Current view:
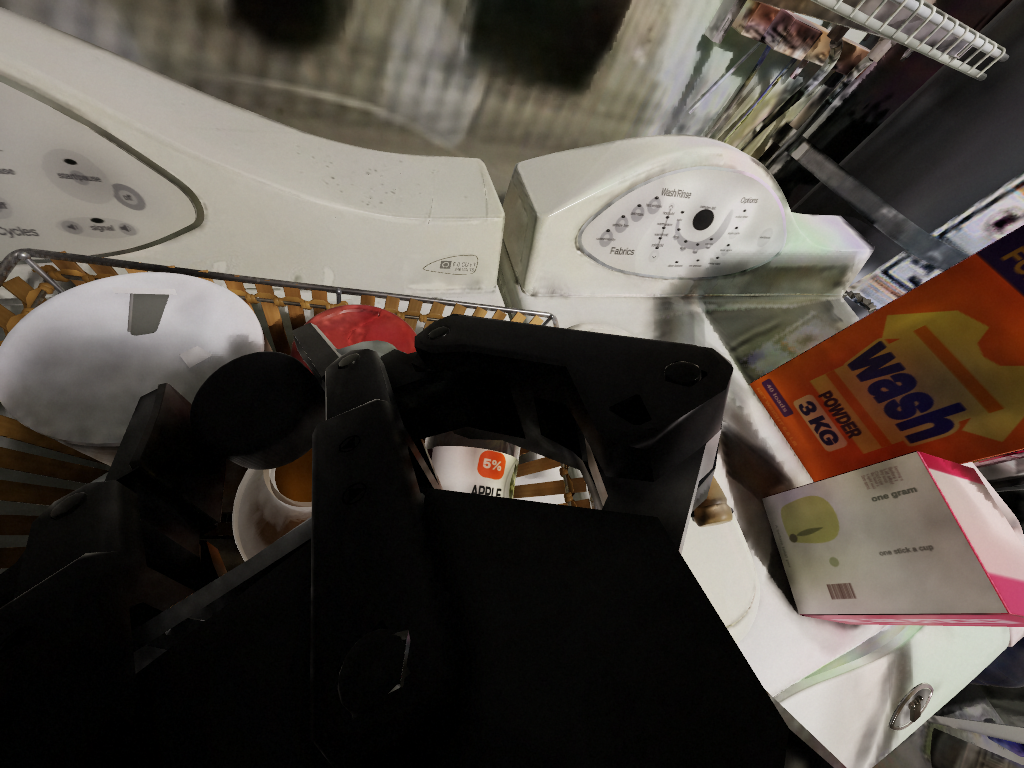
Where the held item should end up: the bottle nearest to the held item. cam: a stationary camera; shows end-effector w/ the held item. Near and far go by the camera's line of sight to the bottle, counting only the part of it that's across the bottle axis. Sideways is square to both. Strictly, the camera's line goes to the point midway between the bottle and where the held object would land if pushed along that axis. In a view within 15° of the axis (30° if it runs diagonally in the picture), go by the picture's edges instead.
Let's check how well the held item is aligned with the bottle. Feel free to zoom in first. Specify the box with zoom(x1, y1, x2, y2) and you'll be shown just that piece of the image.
zoom(180, 300, 420, 540)
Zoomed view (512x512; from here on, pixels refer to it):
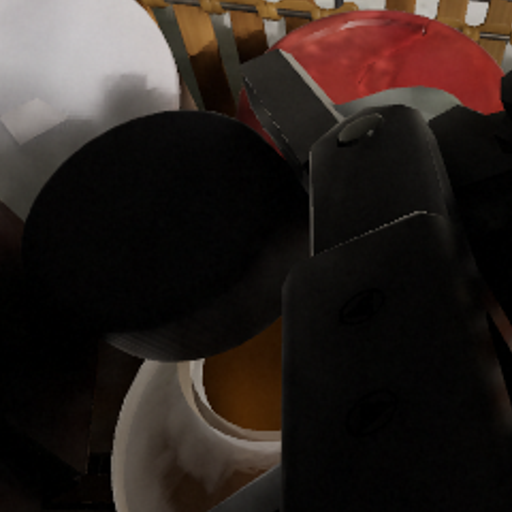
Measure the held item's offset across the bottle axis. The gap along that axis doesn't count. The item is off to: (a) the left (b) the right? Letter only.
a
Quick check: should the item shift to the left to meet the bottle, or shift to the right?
It should shift to the right.
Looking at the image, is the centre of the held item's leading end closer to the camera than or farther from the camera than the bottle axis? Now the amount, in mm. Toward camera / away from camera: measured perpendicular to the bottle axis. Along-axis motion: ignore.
14 mm farther
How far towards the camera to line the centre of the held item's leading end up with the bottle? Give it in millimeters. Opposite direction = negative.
14
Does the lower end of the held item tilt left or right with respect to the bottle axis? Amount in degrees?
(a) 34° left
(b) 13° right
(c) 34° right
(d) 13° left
b
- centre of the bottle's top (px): x=284, y=343
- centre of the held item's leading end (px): x=209, y=251
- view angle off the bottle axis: 20°
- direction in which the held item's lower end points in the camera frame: [-0.06, 0.48, 0.88]
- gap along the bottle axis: 8 mm
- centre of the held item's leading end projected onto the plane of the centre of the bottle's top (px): x=220, y=273
